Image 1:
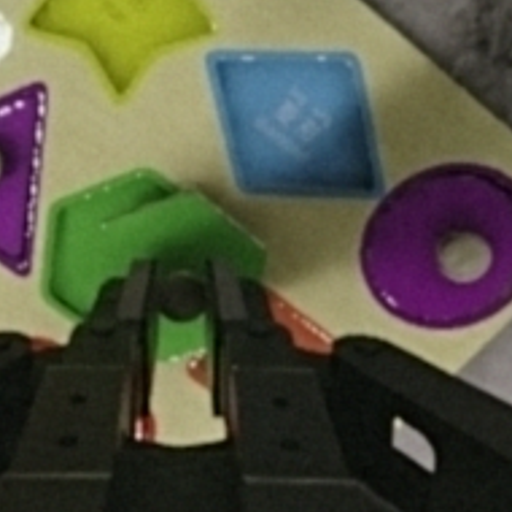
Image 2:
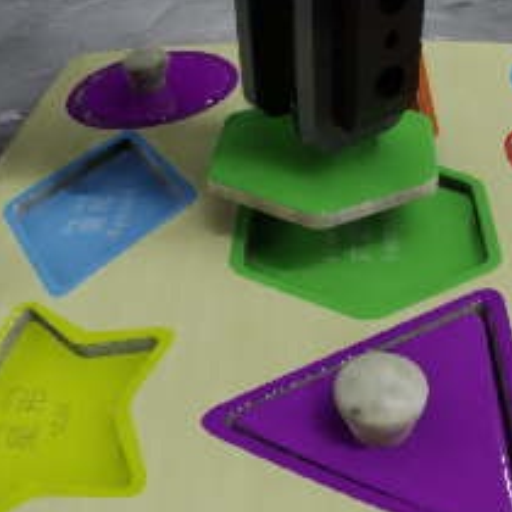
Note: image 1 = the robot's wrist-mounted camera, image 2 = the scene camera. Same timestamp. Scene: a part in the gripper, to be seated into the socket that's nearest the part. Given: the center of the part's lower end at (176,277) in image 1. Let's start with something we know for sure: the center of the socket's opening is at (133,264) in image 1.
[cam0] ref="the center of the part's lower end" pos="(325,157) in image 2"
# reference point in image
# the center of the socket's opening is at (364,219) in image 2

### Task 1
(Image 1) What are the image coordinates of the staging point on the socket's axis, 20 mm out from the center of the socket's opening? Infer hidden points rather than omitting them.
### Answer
(127,294)
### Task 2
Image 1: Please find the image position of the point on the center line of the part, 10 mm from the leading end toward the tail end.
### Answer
(176,293)
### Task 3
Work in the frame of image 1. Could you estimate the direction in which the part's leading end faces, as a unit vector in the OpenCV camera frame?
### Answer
[0.04, -0.29, 0.96]
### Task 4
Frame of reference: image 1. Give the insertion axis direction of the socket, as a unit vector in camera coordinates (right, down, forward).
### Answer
[0.04, -0.27, 0.96]
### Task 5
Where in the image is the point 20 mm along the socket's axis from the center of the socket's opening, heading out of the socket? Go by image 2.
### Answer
(364,131)
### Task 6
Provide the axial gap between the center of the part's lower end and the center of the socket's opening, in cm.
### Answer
0.88 cm
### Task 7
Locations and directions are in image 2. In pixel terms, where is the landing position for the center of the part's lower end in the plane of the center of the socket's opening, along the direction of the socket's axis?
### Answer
(326,193)
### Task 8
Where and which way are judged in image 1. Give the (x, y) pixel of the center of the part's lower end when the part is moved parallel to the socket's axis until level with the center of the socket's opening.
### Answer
(176,264)
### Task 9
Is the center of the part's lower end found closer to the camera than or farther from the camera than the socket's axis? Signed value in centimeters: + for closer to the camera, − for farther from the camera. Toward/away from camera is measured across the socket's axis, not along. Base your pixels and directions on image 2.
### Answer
-0.98
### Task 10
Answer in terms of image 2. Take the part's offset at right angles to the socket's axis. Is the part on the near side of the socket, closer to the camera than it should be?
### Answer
No
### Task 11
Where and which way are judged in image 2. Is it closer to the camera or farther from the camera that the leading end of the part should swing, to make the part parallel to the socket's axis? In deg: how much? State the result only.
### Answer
0°
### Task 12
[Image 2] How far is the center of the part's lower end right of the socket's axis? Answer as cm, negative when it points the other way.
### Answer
-0.76
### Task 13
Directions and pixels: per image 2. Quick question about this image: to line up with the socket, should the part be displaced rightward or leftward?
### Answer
It should be displaced rightward.
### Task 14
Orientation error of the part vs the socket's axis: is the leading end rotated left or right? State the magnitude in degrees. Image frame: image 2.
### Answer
left, 1°
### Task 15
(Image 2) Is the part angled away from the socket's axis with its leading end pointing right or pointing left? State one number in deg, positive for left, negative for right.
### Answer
1
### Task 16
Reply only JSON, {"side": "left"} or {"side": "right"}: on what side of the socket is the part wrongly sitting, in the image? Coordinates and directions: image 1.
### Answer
{"side": "right"}
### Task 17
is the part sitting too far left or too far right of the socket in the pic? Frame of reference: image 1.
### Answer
too far right
